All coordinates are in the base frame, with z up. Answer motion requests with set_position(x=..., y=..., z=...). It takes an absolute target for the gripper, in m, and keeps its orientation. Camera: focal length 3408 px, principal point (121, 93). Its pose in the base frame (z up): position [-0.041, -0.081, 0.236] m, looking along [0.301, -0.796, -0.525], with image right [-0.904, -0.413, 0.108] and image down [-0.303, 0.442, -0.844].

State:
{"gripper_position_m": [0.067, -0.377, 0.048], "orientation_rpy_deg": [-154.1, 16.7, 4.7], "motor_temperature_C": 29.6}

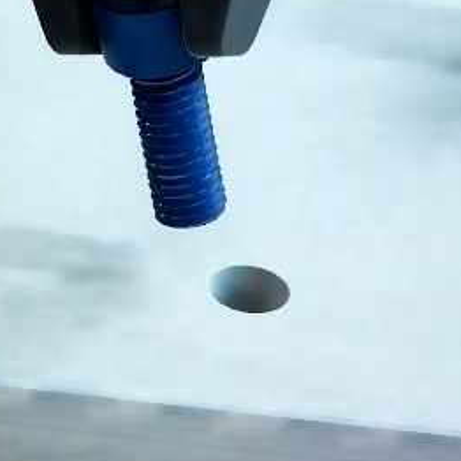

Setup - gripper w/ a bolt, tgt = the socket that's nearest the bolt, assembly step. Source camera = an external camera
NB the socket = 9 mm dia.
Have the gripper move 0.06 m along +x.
set_position(x=0.127, y=-0.377, z=0.048)
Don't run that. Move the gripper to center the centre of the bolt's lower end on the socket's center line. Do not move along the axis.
set_position(x=0.059, y=-0.378, z=0.048)
